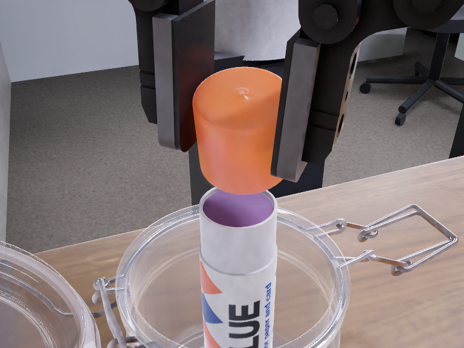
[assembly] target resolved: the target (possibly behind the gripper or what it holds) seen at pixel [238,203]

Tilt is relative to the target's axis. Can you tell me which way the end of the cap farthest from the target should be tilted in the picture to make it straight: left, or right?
Right
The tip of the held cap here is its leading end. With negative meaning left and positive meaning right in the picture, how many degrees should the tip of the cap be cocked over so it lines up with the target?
-2°
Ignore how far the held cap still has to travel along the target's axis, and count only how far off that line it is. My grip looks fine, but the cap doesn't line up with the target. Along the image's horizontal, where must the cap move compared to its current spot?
To the left of it.
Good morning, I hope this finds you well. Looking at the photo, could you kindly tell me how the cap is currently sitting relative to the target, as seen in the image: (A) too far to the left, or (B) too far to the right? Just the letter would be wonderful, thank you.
B
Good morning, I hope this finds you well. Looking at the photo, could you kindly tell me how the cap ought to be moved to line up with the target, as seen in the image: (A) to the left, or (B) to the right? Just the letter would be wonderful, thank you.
A
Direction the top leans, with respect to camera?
Toward the camera.
